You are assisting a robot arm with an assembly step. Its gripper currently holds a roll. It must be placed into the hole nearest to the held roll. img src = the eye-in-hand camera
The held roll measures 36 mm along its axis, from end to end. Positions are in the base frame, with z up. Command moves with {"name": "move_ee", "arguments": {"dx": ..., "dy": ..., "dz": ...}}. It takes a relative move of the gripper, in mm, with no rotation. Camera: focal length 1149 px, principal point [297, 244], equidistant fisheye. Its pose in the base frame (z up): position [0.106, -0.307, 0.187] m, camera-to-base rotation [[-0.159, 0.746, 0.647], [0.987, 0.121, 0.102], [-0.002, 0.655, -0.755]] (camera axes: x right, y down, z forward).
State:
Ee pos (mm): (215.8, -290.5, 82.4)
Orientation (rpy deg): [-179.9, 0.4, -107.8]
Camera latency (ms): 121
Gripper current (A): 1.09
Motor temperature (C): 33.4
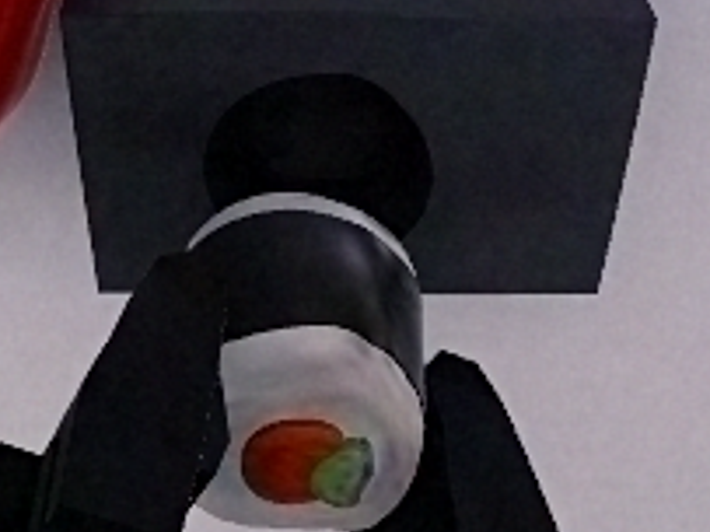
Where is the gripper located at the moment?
(215.8, -290.5, 82.4)

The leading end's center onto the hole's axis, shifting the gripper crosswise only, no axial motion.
{"name": "move_ee", "arguments": {"dx": 0.9, "dy": 3.8, "dz": 0.0}}
